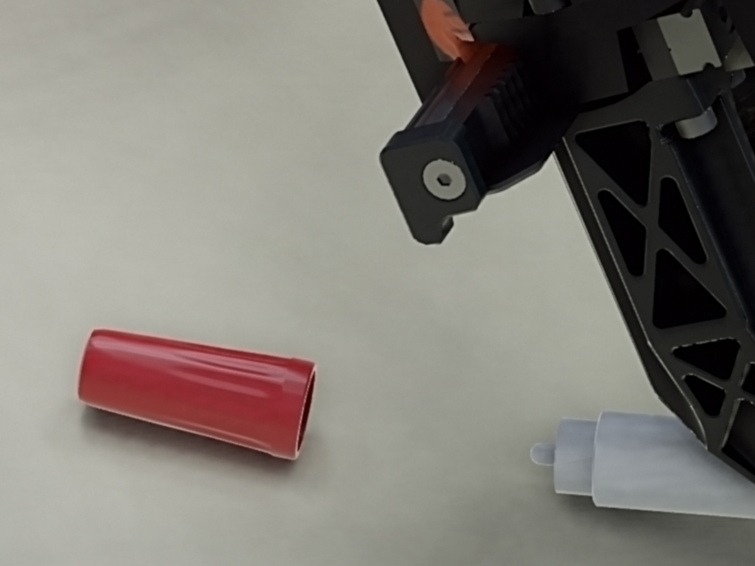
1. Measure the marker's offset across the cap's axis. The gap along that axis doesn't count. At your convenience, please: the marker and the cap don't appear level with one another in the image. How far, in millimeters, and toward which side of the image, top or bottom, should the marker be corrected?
Toward the bottom, 1 mm
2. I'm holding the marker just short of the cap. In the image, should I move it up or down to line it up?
down
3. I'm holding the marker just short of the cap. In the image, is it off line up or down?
up
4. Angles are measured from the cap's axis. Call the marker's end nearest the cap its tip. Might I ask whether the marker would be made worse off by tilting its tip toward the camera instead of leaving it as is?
No
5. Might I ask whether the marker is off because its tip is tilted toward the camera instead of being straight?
No
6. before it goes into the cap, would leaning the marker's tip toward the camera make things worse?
no
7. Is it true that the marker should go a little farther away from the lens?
No
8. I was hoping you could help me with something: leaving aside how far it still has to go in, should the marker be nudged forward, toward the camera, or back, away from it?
forward
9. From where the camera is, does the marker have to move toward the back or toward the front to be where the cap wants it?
front
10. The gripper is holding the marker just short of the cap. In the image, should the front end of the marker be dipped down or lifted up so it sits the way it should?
up
